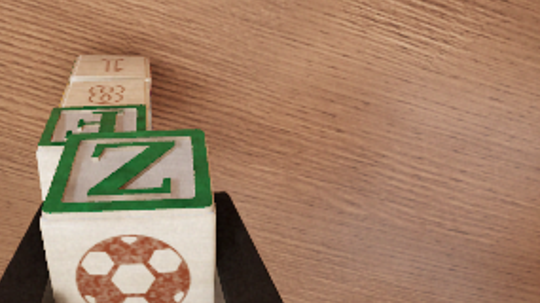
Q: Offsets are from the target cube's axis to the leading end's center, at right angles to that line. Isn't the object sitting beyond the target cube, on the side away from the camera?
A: No
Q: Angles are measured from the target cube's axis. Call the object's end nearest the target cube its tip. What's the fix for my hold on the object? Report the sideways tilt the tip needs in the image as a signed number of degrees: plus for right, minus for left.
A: -3.3°
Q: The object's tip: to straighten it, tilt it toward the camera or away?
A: Away, by 3.6°.
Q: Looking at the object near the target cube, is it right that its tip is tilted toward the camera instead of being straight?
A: Yes
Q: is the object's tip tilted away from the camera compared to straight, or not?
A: no
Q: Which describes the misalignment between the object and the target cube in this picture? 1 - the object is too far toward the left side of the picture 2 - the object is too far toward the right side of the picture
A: 2
